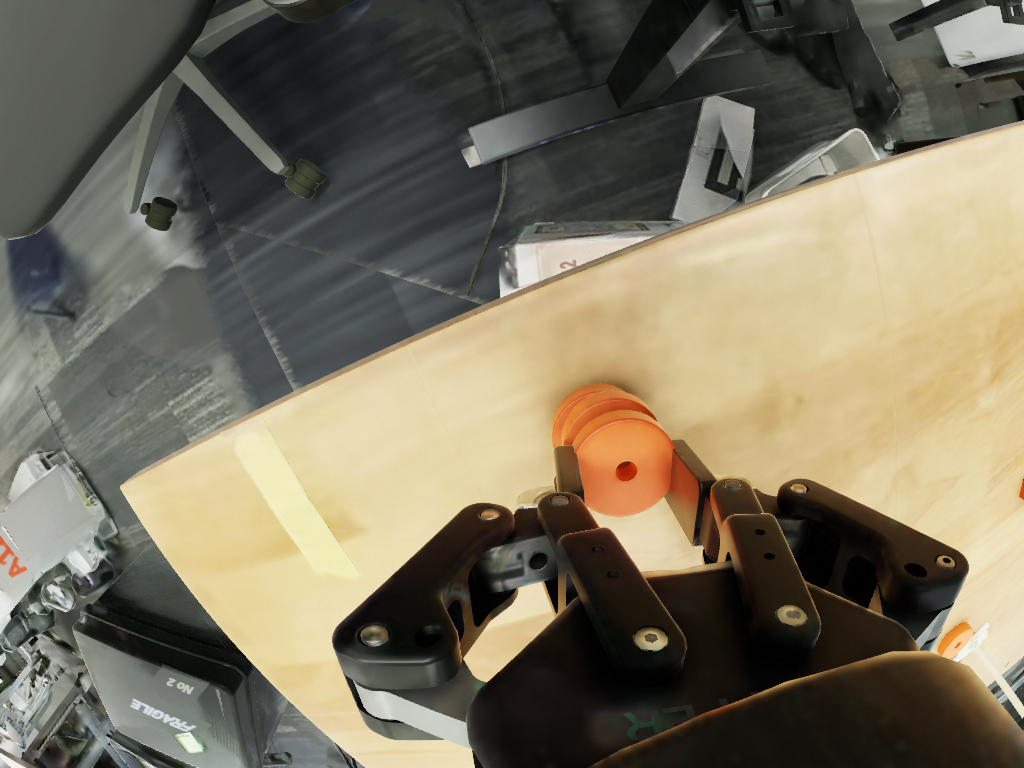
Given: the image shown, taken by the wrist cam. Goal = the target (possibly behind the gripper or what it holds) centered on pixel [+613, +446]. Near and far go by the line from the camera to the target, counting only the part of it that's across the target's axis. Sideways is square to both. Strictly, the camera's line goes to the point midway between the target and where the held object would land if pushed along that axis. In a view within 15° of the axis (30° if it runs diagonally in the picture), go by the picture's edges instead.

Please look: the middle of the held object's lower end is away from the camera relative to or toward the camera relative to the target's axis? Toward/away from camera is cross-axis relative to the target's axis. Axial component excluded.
away
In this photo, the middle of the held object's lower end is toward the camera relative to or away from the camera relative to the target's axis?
away
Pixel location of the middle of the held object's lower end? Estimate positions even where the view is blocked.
(620, 458)
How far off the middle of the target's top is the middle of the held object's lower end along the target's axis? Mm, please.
6.1 mm
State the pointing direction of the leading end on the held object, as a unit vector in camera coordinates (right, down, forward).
[0.03, -0.26, 0.96]
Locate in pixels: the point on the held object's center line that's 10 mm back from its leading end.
(625, 470)
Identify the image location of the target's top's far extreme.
(629, 486)
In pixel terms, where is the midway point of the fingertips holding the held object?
(619, 466)
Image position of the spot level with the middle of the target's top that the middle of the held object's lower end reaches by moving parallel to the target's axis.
(617, 450)
